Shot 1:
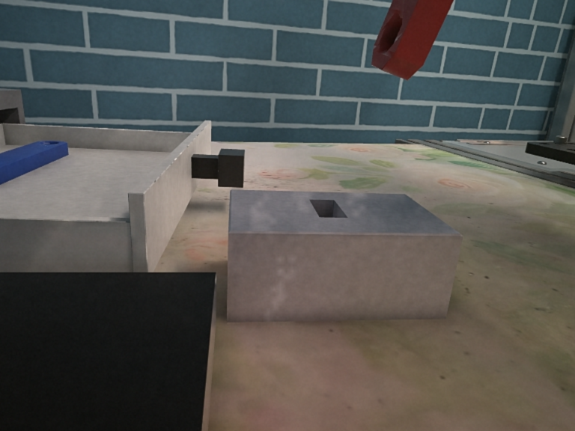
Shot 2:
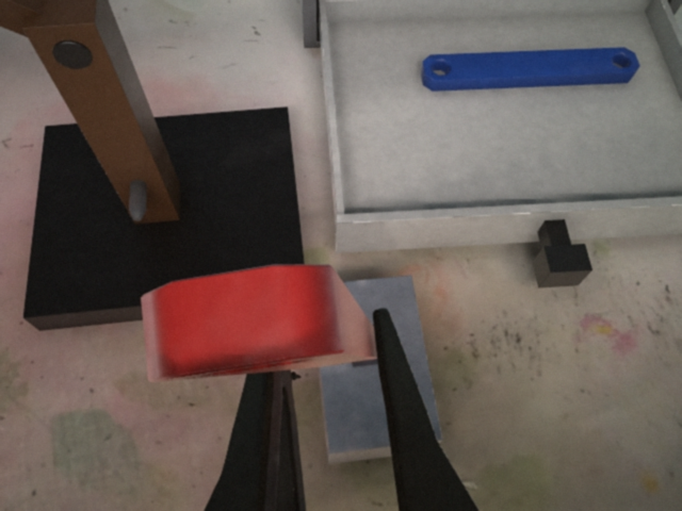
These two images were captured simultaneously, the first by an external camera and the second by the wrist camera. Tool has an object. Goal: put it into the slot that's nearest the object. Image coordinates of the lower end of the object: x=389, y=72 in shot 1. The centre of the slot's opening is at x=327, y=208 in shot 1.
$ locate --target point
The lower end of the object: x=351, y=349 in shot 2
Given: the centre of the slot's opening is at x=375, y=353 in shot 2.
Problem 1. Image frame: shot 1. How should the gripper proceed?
Swing the object's rear end 17° left and 4° away from the camera, pivoting on its leading end. Shift the object 14.9 mm left and 9.8 mm away from the camera. Then push it straight in.
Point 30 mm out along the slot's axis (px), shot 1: x=335, y=123
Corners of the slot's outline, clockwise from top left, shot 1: x=309, y=199, x=334, y=199, x=348, y=217, x=319, y=217
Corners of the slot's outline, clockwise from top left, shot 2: x=349, y=344, x=397, y=339, x=400, y=361, x=352, y=367
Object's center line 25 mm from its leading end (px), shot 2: x=345, y=347
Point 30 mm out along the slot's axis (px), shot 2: x=380, y=330
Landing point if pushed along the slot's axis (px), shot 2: x=346, y=383
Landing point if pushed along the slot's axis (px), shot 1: x=369, y=221
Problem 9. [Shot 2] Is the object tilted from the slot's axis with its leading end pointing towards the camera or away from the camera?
Away
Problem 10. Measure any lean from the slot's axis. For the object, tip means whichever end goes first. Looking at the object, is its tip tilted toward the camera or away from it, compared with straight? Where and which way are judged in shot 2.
away
